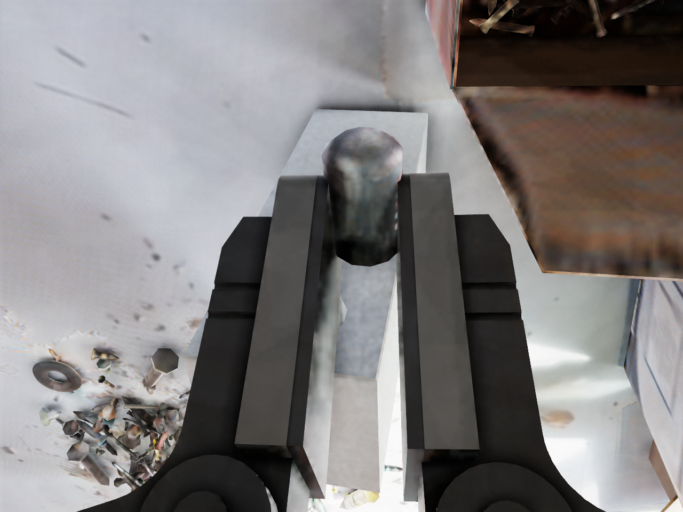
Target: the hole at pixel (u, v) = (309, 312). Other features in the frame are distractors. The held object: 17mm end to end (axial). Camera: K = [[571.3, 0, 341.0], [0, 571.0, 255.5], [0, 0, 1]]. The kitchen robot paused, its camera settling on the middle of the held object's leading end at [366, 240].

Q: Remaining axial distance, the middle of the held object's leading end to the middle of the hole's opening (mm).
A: 17.1 mm
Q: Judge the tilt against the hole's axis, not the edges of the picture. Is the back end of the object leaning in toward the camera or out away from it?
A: toward
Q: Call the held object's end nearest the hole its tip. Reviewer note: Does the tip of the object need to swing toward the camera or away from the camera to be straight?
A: The tip needs to swing 7° toward the camera.
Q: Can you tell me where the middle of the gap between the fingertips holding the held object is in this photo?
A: [365, 255]
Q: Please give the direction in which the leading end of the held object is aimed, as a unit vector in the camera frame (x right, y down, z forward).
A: [0.07, 0.69, 0.72]
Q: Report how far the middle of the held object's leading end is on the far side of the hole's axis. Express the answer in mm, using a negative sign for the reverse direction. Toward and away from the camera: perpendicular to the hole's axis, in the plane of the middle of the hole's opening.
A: -3.5
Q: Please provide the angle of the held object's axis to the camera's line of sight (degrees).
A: 45°
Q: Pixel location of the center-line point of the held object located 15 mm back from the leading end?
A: [362, 157]
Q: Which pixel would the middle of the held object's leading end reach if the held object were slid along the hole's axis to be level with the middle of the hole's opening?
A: [369, 322]
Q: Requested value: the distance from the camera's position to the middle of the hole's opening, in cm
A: 9.7 cm
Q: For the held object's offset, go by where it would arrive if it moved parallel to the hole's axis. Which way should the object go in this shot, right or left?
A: It should go left.
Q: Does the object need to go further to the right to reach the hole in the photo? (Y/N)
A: N
